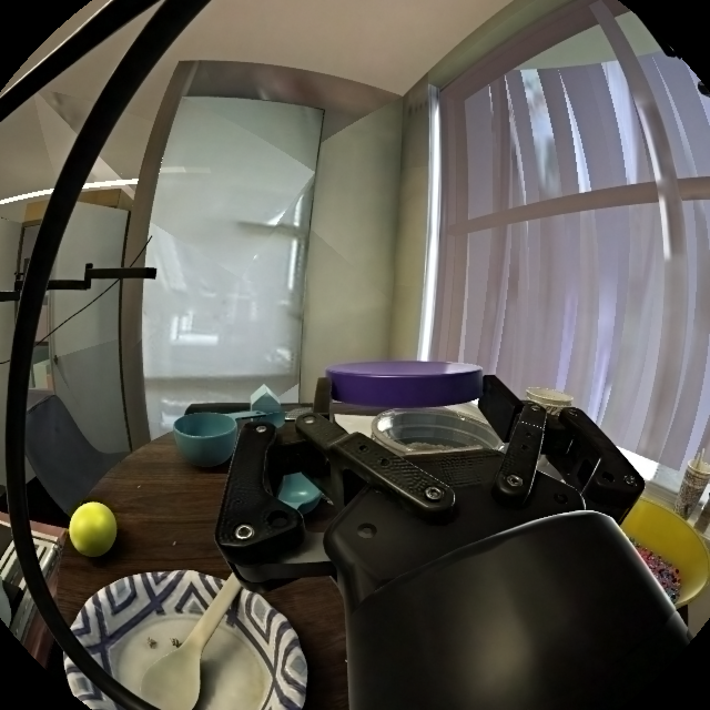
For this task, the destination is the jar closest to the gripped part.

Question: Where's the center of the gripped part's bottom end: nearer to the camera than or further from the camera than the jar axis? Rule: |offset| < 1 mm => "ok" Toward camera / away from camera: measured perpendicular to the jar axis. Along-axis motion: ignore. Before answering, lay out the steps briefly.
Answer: Leading end at [403, 390], jar at [439, 426]
Gap along the axis ≈ 23.0 mm
Pushed straight on, it lands at [399, 426]
Its miss has a component of 5.2 px nearer to the camera
Scale that way ≈ 0.55 px/mm
Offset = 5.2 / 0.55 = 9.5 mm
Answer: Nearer
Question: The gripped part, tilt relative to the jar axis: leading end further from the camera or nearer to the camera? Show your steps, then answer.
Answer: If it were straight, the gripped part would be seen about 76° from end-on
It's seen about 80° from end-on
Its top leans 80 - 76 = 4° further from the camera, so its leading end points nearer to the camera
Answer: Nearer
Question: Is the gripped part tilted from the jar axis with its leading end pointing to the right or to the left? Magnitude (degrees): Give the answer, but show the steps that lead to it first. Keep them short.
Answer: Leading end at [403, 390]
10 mm back along its center line: [403, 373]
If it were straight, that would be at [405, 374]
The difference has a component of 1.9 px to the left
At about 1.68 px/mm, that's 1.9 / 1.68 = 1.1 mm
Its top leans asin(1.1 / 10) = 6° that way, so its leading end points to the right
Answer: Right, 6°
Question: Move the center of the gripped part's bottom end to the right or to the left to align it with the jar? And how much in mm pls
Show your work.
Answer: Leading end at [403, 390], jar at [439, 426]
Gap along the axis ≈ 23.0 mm
Pushed straight on, it lands at [399, 426]
Its miss has a component of 40.0 px to the left
Scale that way ≈ 1.58 px/mm
Offset = 40.0 / 1.58 = 25.3 mm
Answer: Right, 25.3 mm
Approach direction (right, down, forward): [-0.09, 0.99, 0.14]
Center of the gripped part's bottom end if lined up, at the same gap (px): [445, 392]
